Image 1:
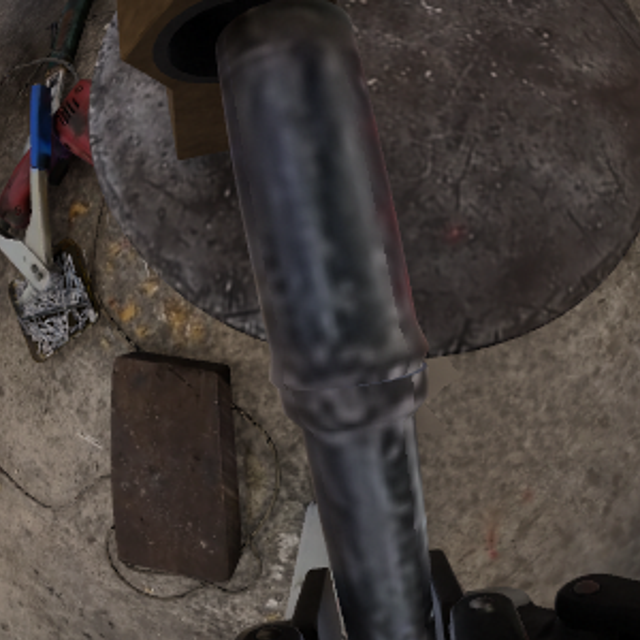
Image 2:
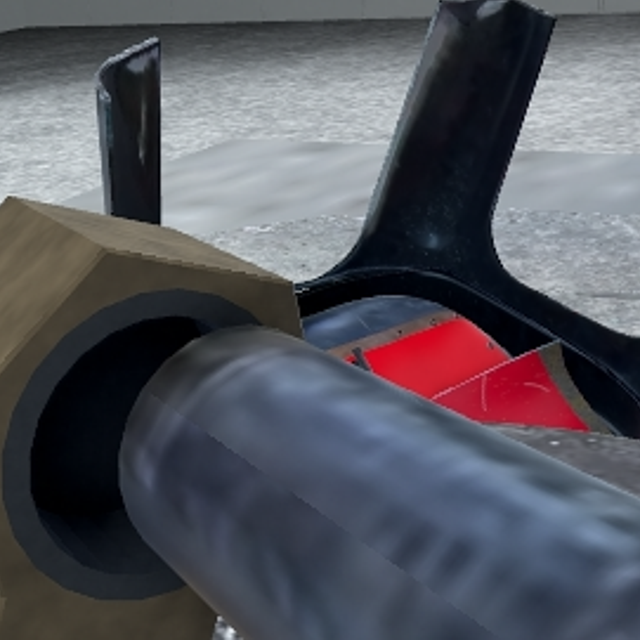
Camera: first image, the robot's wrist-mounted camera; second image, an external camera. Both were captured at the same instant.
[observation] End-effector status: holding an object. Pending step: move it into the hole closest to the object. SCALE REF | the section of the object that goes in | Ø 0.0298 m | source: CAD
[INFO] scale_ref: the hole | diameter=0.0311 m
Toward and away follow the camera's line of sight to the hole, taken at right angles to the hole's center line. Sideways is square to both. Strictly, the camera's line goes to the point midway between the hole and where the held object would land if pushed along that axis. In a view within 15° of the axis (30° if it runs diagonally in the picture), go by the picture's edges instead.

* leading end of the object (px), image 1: (284, 39)
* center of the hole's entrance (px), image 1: (239, 41)
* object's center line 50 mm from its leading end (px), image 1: (328, 250)
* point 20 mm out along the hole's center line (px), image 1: (255, 117)
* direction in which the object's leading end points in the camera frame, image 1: [-0.20, -0.95, -0.23]
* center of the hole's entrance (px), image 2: (159, 447)
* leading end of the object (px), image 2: (234, 447)
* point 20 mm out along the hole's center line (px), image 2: (240, 514)
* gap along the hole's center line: 1.2 mm
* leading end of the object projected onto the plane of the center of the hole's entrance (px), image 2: (230, 444)
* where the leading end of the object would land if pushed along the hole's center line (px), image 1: (283, 35)

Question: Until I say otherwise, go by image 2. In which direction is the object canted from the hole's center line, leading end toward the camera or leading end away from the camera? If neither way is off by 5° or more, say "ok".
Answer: ok

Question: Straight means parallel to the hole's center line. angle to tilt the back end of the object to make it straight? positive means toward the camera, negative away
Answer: -2°

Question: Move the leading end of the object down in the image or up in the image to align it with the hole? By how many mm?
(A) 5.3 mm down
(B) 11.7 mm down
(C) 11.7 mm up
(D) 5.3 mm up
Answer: A

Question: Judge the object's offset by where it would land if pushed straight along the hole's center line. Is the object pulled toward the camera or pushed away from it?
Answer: pushed

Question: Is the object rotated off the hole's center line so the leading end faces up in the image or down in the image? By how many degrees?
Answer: down, 1°

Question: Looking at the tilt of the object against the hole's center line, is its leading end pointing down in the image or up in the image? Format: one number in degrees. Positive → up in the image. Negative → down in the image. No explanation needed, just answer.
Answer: -1

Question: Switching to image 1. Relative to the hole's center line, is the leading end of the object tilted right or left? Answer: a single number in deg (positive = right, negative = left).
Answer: 1

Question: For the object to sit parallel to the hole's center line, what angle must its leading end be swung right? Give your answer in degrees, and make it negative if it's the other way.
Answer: -1

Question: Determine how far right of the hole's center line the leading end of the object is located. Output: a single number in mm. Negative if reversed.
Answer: 9.2
